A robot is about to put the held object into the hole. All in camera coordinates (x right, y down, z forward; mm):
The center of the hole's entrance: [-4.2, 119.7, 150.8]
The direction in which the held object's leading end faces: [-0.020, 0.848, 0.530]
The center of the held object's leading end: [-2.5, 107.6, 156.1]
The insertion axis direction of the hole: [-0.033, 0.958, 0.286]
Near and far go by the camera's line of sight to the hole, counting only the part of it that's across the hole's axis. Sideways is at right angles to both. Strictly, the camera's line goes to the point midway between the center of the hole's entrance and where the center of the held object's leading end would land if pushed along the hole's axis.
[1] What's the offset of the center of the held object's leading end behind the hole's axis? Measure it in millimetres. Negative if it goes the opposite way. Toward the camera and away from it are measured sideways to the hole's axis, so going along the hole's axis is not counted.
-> +8.6
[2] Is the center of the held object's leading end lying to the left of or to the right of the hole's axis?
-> Right
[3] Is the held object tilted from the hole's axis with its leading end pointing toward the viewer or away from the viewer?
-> Away
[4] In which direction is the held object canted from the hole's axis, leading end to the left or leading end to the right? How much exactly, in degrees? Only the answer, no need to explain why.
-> 0°
